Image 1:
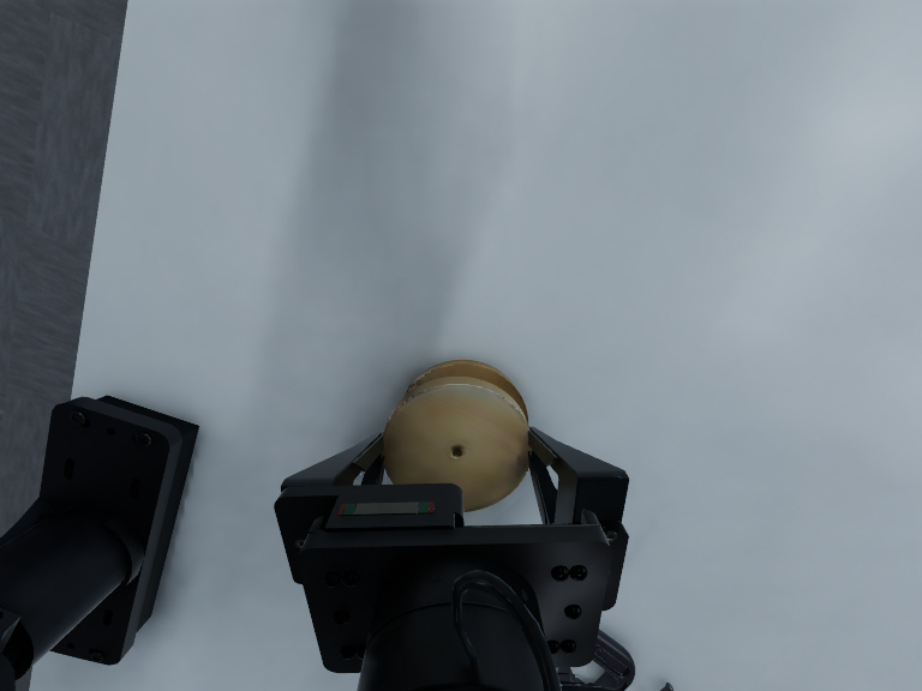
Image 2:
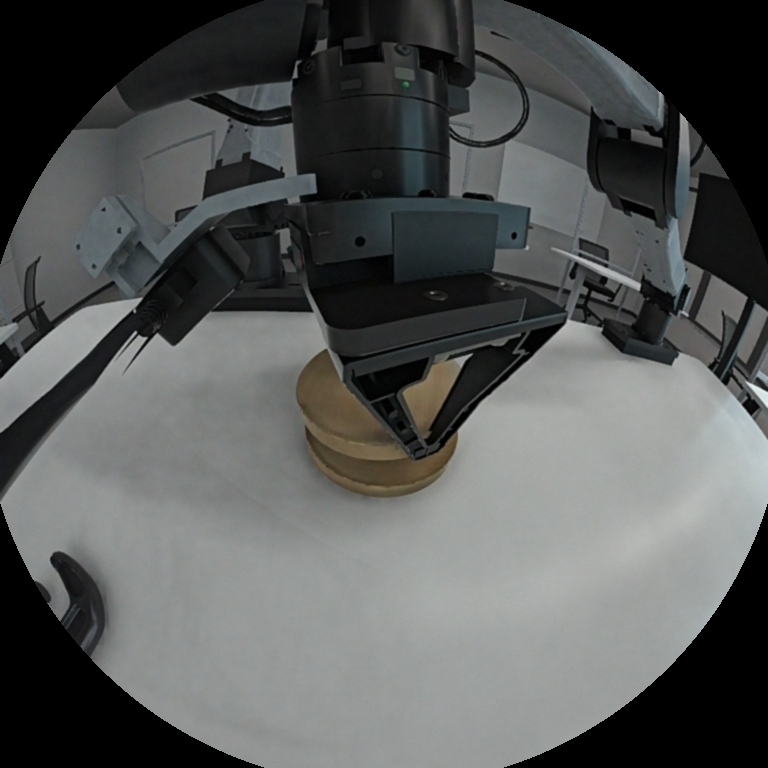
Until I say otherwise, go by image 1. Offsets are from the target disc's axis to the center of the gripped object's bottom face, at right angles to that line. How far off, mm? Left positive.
4 mm
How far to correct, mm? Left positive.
-4 mm
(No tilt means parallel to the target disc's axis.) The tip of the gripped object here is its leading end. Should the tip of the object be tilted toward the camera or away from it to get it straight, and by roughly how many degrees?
Away from the camera, 5.6°
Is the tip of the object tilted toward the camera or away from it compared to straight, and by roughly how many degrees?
Toward the camera, 5.6°
